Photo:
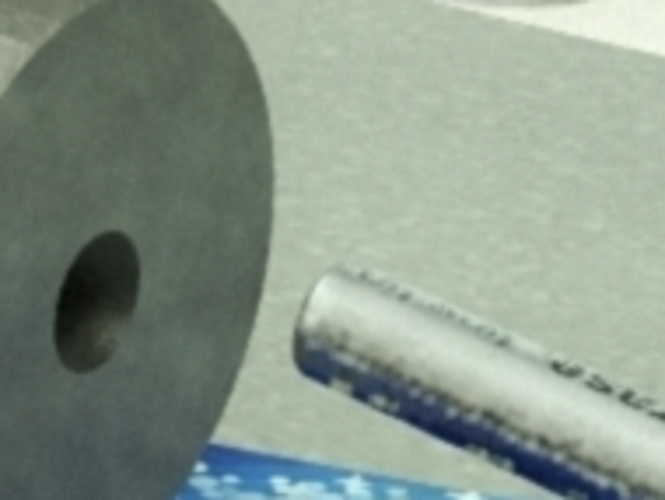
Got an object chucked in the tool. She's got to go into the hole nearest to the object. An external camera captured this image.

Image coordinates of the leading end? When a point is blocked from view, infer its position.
[322, 314]

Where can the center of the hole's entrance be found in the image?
[97, 302]

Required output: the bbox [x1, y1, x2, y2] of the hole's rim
[53, 230, 139, 373]

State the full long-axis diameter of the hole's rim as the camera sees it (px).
148 px

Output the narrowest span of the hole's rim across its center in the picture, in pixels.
77 px

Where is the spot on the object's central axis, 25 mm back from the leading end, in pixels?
[594, 441]

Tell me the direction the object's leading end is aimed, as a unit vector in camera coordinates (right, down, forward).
[-0.85, -0.40, 0.35]

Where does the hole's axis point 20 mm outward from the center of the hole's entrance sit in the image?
[309, 369]

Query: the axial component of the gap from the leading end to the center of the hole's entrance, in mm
19 mm

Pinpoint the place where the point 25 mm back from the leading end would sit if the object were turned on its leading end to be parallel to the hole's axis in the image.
[601, 401]

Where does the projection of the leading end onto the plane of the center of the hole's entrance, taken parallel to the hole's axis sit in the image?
[123, 252]

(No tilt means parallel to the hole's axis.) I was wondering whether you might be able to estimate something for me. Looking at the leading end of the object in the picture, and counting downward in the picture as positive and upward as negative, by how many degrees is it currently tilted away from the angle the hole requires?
-7°

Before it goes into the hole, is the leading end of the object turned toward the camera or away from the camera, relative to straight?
toward

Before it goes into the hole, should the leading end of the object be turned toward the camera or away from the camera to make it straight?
away

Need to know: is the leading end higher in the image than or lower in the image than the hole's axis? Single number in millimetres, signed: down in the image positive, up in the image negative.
-4

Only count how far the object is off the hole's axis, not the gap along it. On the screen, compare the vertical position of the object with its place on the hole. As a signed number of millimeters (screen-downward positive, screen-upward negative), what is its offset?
-4 mm

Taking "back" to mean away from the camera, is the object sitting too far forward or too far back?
too far back

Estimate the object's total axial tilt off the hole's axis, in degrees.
8°
